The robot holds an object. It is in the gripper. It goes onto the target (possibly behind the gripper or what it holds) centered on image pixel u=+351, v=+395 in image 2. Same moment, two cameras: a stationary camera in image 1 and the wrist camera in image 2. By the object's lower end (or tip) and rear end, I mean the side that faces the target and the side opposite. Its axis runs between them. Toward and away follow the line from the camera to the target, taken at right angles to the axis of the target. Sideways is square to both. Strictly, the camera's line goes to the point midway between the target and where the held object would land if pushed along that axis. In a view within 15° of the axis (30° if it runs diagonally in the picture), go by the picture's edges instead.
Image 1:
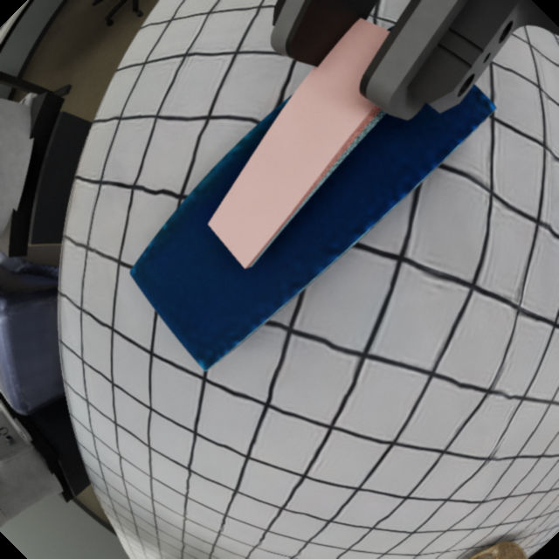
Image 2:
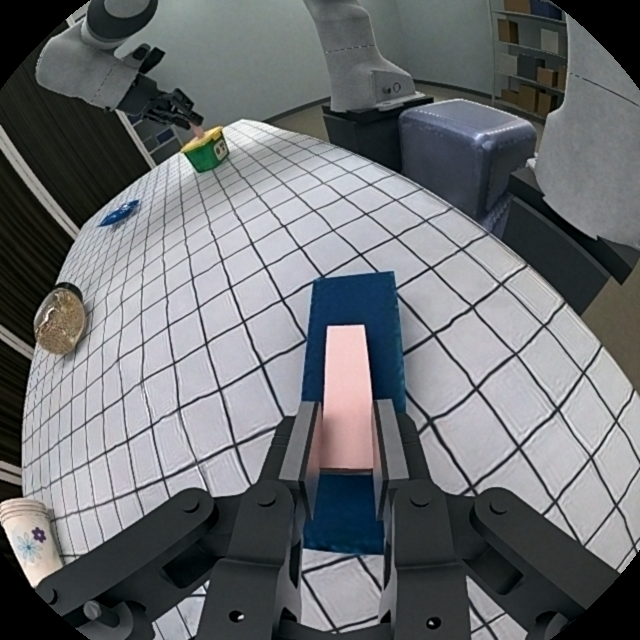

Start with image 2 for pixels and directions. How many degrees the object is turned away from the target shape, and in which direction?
3.0° counterclockwise
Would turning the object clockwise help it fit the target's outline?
Yes.
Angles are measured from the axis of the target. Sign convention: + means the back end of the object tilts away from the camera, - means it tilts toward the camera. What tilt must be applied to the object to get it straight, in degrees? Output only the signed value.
-9.9
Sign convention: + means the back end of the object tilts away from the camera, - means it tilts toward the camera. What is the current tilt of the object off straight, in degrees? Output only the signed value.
+9.9
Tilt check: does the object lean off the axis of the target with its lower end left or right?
left
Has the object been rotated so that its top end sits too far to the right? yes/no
yes
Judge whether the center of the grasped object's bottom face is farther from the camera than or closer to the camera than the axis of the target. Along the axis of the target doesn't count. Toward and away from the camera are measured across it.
closer
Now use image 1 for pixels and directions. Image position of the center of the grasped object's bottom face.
[311, 144]
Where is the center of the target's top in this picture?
[308, 172]
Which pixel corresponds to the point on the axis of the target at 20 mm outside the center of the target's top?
[299, 149]
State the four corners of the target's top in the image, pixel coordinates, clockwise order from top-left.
[127, 272], [397, 22], [499, 107], [203, 374]
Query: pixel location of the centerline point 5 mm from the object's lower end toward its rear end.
[304, 138]
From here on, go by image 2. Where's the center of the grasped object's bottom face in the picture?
[346, 392]
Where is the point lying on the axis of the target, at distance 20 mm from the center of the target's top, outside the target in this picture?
[345, 382]
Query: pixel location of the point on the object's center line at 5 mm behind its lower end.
[346, 386]
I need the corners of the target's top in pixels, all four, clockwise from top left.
[312, 277], [394, 269], [403, 556], [285, 547]
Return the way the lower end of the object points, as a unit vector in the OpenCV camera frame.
[0.12, 0.72, 0.68]
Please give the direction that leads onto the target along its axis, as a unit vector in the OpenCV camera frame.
[0.24, 0.53, 0.82]
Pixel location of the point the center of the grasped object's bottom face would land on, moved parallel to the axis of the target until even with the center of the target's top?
[352, 402]
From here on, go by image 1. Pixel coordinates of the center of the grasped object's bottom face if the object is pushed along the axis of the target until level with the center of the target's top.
[316, 164]
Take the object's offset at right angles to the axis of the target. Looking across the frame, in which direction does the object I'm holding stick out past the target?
To the right.
